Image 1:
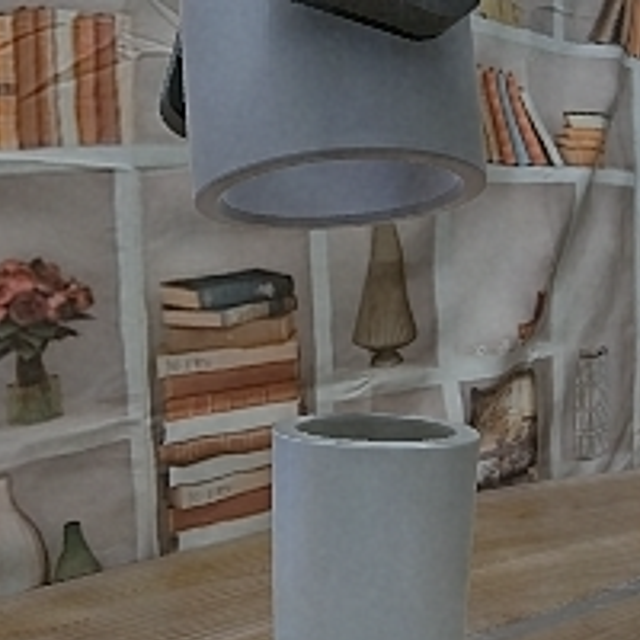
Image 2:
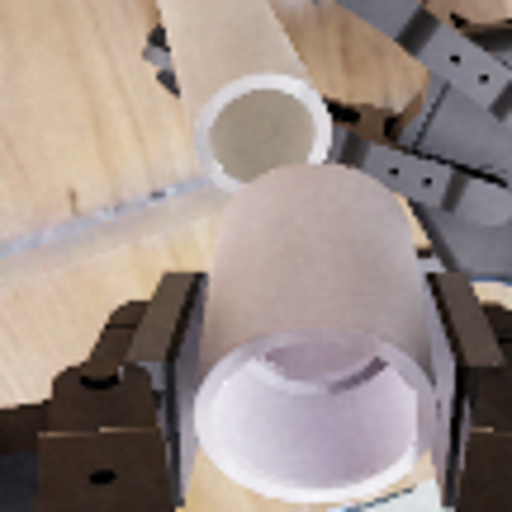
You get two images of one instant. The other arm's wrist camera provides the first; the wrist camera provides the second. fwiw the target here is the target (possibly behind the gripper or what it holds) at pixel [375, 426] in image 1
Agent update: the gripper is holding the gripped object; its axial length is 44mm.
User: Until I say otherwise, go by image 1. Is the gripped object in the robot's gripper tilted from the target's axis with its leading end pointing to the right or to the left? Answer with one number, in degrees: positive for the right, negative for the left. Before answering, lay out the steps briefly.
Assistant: Leading end at (340, 196)
20 mm back along its center line: (327, 50)
If it were straight, that would be at (343, 40)
The difference has a component of 16.4 px to the left
At about 8.68 px/mm, that's 16.4 / 8.68 = 1.9 mm
Its rear end leans asin(1.9 / 20) = 5° that way, so its leading end points to the right
Final answer: 5
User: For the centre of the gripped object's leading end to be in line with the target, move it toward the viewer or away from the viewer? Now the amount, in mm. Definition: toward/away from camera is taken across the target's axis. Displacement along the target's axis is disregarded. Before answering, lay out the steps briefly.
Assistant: Image 1: leading end at (340, 196), target at (375, 426)
Image 2: leading end at (314, 246), target at (263, 138)
Let g be the gap along the axis, d the offset away from image 1's camera, and s the offset to the right in image 1
s ≈ -4.7 mm
In image 1 it looks 27.9 mm out along the axis: 0.99 g + 0.16 d = 27.9
In image 2 it looks 1.7 mm across the axis (right is positive): -0.75 d + 0.67 s = 1.7
Solving: g = 29.2 mm, d = -6.5 mm
Final answer: Away, 6.5 mm
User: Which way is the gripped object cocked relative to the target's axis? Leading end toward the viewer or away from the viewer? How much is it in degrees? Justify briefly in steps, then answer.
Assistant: If it were straight, the gripped object would be seen about 96° from end-on
It's seen about 106° from end-on
Its rear end leans 106 - 96 = 10° away from the viewer, so its leading end points toward the viewer
Final answer: Toward, 10 degrees
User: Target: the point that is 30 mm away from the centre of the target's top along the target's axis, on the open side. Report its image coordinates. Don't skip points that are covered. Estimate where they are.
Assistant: (380, 197)
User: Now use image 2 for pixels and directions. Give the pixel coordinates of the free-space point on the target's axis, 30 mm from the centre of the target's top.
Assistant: (292, 216)
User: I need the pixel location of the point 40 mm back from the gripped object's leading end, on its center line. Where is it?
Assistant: (315, 404)
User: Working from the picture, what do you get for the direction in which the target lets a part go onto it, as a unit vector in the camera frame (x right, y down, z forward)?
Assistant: [-0.16, -0.59, 0.79]
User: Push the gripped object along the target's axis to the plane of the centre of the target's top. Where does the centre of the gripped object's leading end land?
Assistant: (283, 167)
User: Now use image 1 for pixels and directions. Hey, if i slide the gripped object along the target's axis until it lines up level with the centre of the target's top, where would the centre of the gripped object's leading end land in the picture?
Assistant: (338, 434)
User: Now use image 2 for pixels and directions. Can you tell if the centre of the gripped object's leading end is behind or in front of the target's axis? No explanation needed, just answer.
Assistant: Behind
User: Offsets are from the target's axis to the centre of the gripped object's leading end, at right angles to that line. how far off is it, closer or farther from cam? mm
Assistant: farther, 7.8 mm
